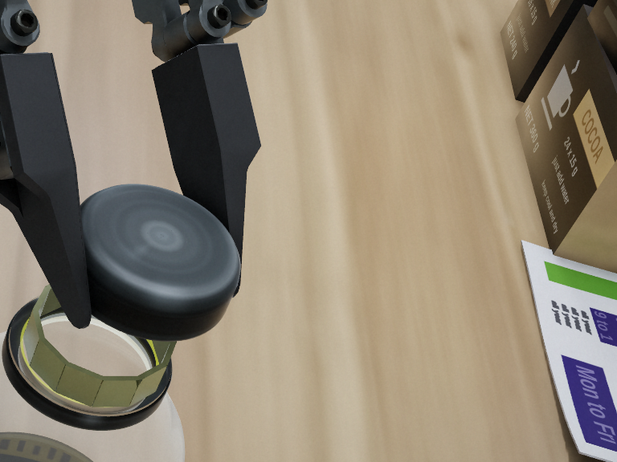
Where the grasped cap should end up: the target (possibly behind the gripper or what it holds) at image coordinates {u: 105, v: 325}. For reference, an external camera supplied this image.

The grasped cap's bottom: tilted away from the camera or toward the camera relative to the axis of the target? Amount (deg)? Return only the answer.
0°

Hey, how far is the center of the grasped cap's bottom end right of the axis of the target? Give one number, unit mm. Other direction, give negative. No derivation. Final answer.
4.1

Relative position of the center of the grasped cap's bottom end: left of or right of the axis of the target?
Right

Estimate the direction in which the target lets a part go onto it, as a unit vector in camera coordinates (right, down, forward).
[-0.36, 0.72, 0.59]

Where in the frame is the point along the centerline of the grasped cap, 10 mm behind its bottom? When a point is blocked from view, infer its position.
[157, 246]

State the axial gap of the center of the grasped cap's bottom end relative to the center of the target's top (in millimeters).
17.7

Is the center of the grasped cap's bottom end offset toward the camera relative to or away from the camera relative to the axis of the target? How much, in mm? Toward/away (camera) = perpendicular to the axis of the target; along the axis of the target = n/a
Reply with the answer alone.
1.2 mm away

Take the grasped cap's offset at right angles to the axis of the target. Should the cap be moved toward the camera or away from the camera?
toward the camera

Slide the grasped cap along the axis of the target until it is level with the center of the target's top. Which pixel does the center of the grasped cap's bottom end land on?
[122, 328]

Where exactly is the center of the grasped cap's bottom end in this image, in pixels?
[144, 277]

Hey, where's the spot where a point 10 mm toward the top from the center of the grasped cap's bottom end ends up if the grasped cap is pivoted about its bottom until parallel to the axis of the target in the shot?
[157, 246]

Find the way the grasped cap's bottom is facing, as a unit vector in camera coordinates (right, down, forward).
[-0.38, 0.72, 0.59]

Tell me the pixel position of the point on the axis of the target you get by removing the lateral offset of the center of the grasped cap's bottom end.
[126, 273]

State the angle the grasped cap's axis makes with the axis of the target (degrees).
1
